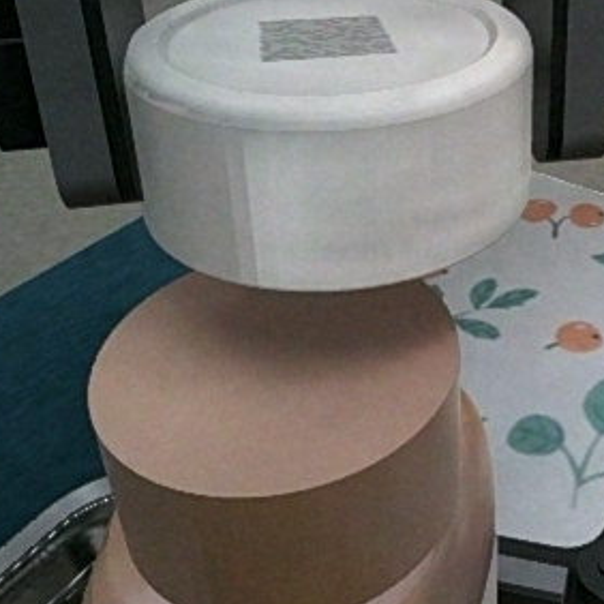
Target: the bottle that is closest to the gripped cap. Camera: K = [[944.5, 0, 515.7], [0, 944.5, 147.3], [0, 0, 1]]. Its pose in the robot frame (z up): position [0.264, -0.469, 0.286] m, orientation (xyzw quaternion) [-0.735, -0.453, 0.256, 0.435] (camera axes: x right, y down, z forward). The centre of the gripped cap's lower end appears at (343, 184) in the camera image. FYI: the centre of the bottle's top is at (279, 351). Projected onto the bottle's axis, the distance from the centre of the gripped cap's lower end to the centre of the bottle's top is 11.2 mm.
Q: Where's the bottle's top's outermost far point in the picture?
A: (274, 248)

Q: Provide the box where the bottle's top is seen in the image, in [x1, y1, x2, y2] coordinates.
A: [89, 246, 460, 497]

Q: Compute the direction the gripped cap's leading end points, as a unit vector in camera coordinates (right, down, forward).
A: [-0.02, 0.89, 0.45]

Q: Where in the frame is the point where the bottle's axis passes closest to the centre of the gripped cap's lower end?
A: (267, 263)

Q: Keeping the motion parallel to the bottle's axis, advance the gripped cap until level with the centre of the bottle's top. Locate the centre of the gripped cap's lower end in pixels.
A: (350, 267)

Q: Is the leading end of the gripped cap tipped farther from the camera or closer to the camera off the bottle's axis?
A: closer

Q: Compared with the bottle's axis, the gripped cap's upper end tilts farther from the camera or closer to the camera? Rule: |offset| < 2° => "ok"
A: farther

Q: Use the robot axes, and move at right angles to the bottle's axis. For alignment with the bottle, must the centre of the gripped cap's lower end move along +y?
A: no

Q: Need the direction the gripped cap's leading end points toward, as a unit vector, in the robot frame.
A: [0.04, -0.03, -1.00]

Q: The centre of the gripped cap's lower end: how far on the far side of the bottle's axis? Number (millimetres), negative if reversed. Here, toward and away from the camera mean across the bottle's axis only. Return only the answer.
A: 13

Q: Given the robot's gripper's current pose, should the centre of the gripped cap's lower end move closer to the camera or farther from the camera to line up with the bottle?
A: closer

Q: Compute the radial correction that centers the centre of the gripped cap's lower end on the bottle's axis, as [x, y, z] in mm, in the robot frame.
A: [10.7, -11.1, 0.0]

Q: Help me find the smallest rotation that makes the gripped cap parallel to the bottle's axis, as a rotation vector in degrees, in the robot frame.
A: [1, 2, 0]
